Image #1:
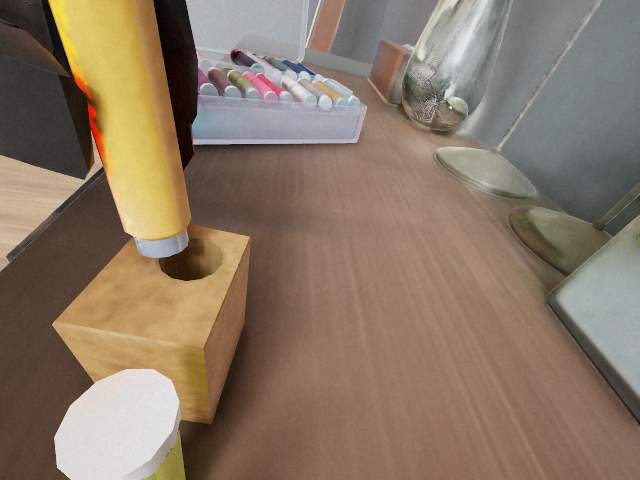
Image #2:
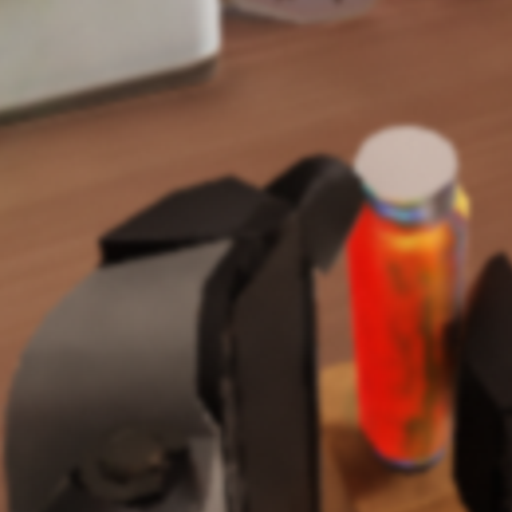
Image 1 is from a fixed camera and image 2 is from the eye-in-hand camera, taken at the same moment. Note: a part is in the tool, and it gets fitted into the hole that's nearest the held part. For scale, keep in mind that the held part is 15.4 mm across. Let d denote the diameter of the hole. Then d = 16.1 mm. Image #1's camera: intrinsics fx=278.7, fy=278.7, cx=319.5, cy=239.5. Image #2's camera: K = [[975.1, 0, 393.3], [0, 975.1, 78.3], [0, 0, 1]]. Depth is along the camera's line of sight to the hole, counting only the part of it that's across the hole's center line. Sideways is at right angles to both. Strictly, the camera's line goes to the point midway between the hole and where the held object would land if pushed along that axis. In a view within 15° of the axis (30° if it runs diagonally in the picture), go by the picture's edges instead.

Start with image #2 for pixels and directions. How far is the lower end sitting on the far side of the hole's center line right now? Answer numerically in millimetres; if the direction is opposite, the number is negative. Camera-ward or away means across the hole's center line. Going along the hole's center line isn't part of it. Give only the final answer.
-7.5

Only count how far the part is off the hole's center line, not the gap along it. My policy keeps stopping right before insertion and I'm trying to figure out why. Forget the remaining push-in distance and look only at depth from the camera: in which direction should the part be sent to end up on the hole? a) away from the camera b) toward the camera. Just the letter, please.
a

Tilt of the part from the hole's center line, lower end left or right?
Right

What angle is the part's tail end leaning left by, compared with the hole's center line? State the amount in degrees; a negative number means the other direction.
+3

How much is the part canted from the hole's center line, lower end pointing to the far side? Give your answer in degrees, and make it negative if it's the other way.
+10

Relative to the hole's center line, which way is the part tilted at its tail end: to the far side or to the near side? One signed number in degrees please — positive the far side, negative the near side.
-10
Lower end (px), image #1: (164,244)
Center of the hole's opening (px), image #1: (192,258)
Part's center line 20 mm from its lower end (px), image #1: (146,172)
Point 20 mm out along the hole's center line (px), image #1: (185,196)
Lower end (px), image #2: (409,439)
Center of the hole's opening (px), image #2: (396,407)
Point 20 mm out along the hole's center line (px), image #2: (403,319)
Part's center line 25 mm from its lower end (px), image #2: (408,348)
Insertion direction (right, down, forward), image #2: [-0.06, 0.86, 0.51]
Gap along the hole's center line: 1.6 mm
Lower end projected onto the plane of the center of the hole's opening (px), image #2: (408,446)
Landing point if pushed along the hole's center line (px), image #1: (165,248)
